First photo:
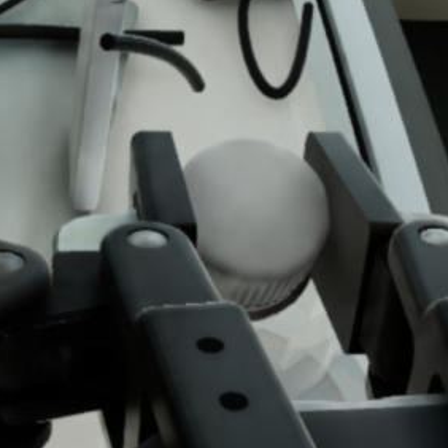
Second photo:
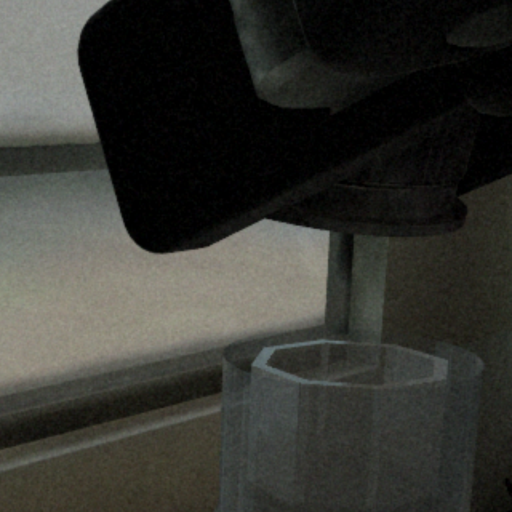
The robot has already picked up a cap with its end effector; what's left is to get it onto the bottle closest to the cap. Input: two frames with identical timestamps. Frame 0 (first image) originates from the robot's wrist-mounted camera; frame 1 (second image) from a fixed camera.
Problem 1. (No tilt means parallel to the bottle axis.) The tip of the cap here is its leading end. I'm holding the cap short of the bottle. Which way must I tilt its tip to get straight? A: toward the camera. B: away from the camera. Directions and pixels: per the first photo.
A
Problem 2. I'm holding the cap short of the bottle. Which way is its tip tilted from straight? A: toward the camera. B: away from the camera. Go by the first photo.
B
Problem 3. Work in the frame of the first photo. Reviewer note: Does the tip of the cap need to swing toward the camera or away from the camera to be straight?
The tip needs to swing 10° toward the camera.
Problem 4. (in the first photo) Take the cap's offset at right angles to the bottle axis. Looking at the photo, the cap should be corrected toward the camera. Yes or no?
No
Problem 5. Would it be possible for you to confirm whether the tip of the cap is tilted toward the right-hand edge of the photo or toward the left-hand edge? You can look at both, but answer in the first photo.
It is tilted toward the left-hand edge.
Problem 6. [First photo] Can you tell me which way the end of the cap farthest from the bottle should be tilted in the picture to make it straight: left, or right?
Left
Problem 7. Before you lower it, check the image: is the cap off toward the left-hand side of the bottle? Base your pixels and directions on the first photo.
Yes
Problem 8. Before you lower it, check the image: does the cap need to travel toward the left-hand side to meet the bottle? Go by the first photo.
No
